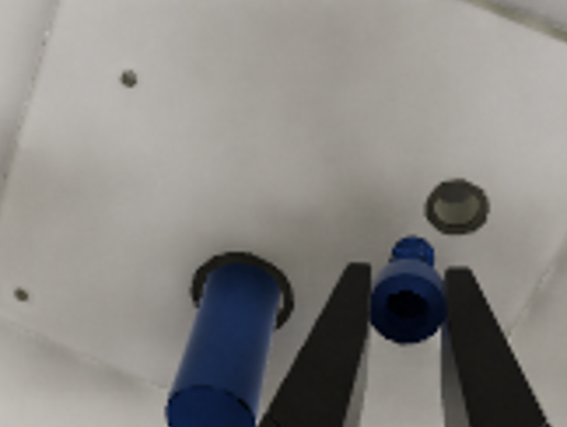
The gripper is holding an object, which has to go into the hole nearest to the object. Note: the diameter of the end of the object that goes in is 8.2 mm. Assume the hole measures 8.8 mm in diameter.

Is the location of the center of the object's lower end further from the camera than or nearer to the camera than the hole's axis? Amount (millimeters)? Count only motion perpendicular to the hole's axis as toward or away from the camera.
4.5 mm further

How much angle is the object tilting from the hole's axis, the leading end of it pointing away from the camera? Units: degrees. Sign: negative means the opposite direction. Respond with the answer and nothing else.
13

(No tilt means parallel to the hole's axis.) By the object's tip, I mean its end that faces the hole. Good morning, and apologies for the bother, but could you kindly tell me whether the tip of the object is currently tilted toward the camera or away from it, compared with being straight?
Away

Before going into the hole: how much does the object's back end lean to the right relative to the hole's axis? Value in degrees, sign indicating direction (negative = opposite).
-2

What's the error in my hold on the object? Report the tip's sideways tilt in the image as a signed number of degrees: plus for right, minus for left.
2°

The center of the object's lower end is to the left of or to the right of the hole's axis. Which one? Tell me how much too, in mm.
9.3 mm left

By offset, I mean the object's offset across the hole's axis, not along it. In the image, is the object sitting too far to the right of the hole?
No
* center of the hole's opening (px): (457, 208)
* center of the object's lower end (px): (412, 255)
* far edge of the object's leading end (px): (414, 275)
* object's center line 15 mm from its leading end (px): (409, 282)
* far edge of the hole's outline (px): (458, 227)
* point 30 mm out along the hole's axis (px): (468, 292)
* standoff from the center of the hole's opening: 8.9 mm
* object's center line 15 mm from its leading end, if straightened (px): (414, 299)
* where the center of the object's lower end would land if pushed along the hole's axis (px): (412, 231)
